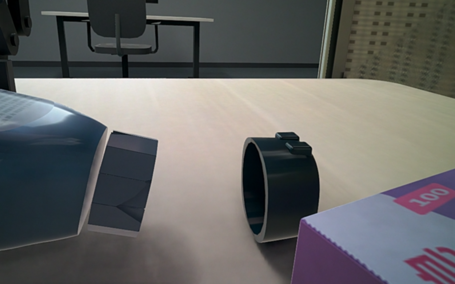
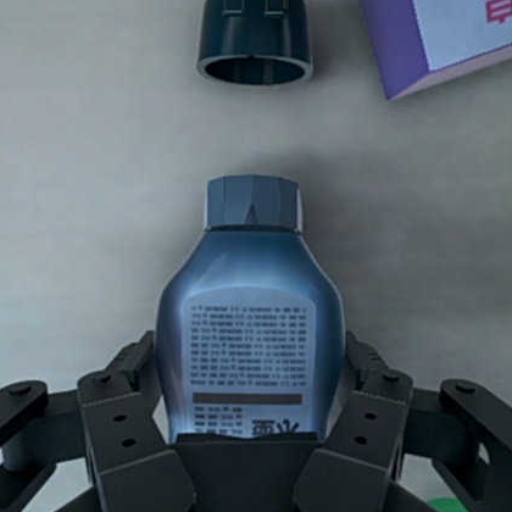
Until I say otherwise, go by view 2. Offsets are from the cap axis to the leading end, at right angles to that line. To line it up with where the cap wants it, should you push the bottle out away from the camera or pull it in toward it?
Push out
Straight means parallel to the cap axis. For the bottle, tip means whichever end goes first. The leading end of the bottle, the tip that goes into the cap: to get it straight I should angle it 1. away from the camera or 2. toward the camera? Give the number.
2
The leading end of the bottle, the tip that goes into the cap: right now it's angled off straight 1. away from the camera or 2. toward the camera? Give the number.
1
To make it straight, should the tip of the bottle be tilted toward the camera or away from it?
The tip should be tilted 15° toward the camera.
